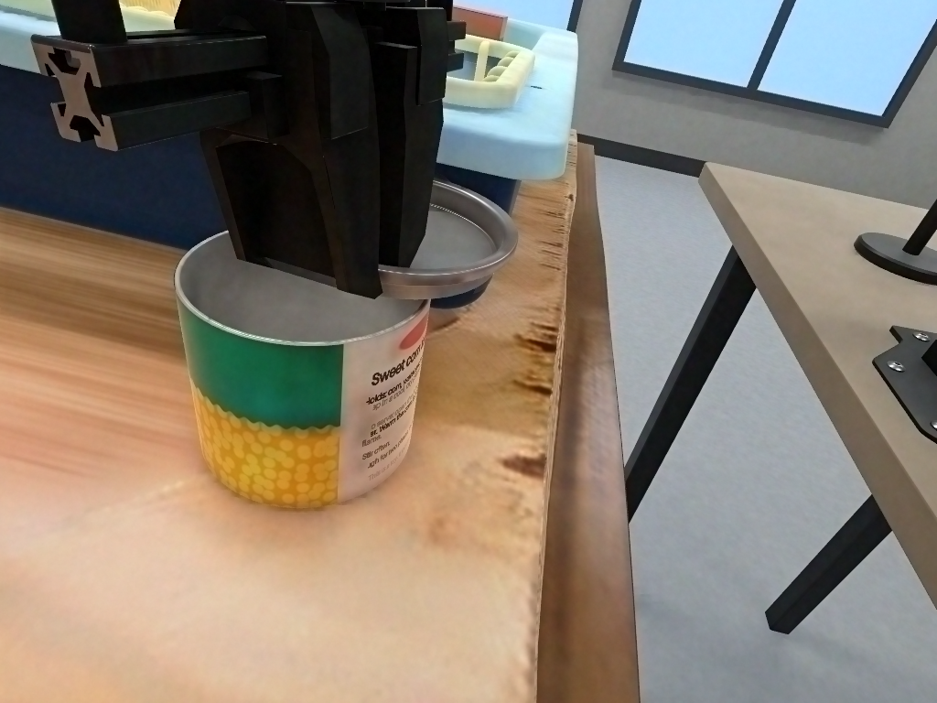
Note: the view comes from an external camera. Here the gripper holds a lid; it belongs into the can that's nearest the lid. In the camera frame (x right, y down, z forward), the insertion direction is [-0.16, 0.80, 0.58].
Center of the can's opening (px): (310, 272)
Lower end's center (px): (396, 244)
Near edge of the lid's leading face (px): (400, 300)
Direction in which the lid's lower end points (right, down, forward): [-0.17, 0.79, 0.59]
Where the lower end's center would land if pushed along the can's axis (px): (394, 259)
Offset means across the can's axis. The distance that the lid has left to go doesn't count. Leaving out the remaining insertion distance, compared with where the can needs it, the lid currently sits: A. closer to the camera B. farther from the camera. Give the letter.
B
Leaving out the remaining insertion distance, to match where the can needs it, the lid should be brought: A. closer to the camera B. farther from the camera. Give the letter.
A
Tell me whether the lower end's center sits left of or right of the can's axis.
Right
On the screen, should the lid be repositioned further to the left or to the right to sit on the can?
It should be repositioned further to the left.
